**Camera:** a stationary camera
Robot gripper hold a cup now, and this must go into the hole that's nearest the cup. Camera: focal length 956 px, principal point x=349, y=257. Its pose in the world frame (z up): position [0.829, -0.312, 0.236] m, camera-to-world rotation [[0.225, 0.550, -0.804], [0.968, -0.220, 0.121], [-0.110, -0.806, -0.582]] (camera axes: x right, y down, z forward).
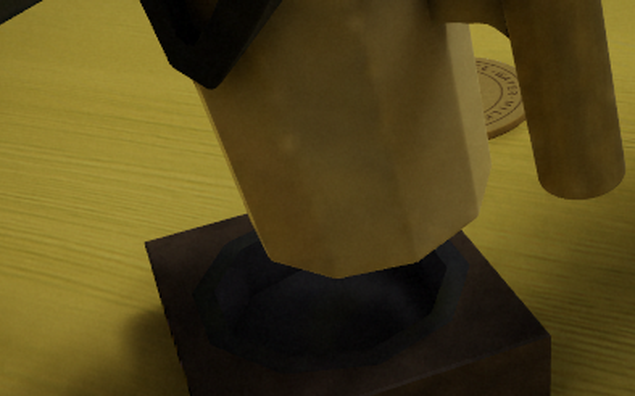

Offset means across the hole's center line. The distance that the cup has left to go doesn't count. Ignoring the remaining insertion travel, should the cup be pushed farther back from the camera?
Yes.

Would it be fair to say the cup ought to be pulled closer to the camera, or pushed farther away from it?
pushed

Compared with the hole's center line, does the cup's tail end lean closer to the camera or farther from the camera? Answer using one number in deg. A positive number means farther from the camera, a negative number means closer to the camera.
-4

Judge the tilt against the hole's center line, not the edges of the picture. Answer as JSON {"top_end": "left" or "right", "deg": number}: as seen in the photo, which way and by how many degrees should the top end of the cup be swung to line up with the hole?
{"top_end": "right", "deg": 8}

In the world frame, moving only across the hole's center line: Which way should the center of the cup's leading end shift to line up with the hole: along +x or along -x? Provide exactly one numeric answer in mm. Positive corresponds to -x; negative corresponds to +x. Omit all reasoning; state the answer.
+6.8

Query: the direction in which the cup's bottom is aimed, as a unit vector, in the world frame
[-0.05, 0.14, -0.99]

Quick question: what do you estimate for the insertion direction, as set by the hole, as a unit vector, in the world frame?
[0.00, 0.00, -1.00]

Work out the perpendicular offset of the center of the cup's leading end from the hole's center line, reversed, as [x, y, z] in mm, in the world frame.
[-6.8, -16.6, 0.0]

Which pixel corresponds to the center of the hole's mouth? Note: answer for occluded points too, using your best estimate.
x=330, y=279

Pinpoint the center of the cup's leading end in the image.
x=370, y=196

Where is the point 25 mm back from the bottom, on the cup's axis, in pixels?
x=352, y=134

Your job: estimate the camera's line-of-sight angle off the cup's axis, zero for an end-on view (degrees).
54

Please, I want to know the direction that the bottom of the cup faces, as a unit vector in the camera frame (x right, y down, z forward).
[0.24, 0.74, 0.63]

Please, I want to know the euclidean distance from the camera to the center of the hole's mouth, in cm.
33.8 cm

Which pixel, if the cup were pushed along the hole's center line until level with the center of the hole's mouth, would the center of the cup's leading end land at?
x=379, y=279

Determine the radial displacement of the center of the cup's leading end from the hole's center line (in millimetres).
17.9
